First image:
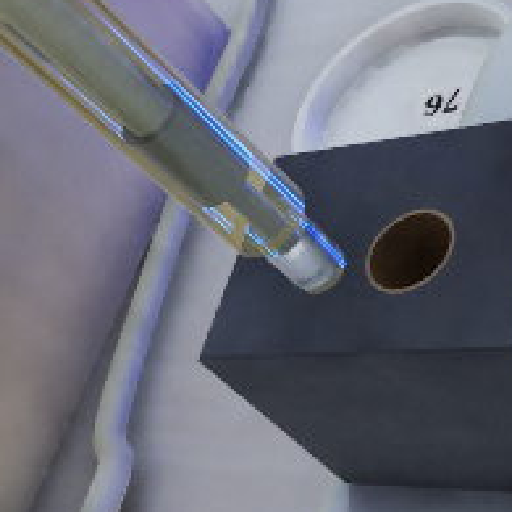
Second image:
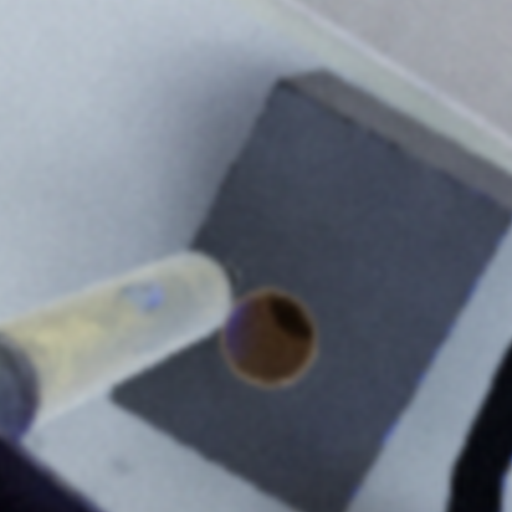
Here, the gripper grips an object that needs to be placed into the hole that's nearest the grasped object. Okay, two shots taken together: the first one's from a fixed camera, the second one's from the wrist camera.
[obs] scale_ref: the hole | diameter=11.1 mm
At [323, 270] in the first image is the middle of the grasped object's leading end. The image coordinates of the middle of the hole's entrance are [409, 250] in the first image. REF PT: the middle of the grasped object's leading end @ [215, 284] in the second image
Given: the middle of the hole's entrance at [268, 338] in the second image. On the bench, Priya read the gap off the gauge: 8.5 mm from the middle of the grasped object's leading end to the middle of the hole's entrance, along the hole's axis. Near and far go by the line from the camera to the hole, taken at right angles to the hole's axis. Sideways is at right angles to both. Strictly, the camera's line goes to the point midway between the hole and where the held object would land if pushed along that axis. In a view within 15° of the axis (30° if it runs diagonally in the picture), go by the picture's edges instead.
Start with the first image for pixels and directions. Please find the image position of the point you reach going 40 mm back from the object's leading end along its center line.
[84, 51]
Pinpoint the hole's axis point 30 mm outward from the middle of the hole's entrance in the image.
[269, 88]
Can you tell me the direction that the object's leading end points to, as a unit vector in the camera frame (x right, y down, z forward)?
[0.54, 0.49, 0.69]
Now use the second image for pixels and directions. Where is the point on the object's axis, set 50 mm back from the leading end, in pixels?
[85, 342]
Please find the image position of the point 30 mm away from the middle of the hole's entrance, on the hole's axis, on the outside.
[220, 384]
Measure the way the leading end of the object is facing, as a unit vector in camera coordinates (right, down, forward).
[0.34, -0.11, 0.93]
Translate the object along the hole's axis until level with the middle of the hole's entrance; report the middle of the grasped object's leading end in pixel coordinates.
[229, 274]
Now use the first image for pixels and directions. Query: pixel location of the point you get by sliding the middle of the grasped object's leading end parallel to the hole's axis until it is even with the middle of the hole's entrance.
[360, 309]
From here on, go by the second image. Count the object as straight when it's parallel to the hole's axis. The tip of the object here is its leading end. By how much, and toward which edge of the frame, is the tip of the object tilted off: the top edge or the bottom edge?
1.6° toward the bottom edge
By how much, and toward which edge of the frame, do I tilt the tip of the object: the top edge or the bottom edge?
1.6° toward the top edge
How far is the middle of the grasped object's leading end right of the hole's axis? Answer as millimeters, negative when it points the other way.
-5.1
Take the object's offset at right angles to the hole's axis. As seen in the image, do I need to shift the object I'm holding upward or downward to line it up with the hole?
downward
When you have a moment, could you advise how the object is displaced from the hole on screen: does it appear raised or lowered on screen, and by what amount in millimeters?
Raised, 7.7 mm
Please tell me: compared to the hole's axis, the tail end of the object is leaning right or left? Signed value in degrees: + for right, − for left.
-2.6
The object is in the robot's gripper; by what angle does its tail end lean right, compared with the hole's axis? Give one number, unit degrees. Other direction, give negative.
-2.6
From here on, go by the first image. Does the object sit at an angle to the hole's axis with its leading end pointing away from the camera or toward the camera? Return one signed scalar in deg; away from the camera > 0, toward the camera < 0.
1.8
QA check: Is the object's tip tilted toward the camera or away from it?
The tip is tilted 1.8° away from the camera.
